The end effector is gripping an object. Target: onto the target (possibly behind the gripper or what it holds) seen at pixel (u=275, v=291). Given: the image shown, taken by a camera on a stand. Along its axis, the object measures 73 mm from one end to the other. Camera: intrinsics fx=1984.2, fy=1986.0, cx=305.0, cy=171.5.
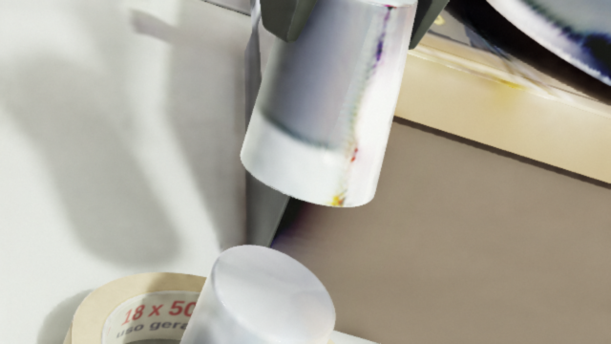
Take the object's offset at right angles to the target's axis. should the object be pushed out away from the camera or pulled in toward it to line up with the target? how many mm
pulled in toward the camera, 7 mm
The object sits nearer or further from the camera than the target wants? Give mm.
Further, 7 mm.
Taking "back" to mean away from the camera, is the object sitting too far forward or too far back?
too far back
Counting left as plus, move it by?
-5 mm
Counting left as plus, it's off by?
5 mm
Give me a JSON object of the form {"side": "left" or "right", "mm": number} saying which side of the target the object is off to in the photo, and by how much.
{"side": "left", "mm": 5}
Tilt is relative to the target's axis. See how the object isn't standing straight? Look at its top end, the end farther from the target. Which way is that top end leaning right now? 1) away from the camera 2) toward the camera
1
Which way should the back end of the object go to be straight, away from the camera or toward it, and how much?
Toward the camera, 9 degrees.
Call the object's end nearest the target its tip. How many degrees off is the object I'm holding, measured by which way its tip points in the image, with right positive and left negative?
9°
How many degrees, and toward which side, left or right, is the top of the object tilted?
9 degrees, left
